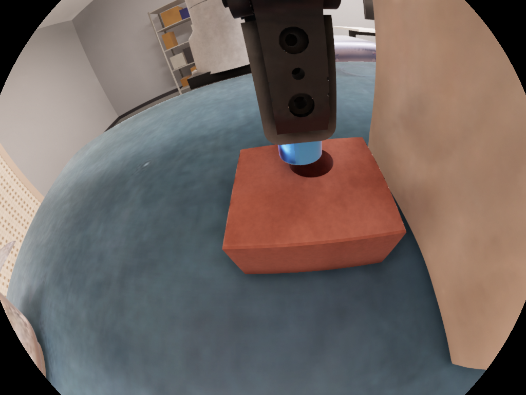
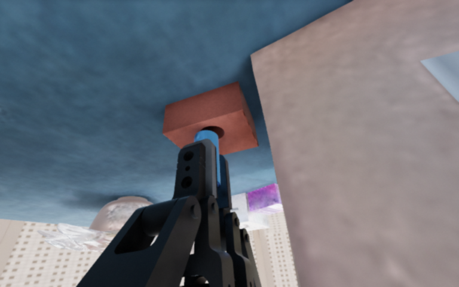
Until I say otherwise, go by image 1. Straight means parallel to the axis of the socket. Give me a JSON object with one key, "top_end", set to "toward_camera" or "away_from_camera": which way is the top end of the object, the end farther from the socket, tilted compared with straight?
{"top_end": "away_from_camera"}
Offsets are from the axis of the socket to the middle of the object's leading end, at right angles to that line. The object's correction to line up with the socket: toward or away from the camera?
Toward
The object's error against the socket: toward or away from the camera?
Away
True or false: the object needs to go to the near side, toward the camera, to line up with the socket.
True
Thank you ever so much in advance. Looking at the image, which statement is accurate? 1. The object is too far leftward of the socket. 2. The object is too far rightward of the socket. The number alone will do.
1
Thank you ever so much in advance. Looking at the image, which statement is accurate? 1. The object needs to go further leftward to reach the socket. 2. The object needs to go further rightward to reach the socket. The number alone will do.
2
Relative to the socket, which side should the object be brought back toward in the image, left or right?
Right
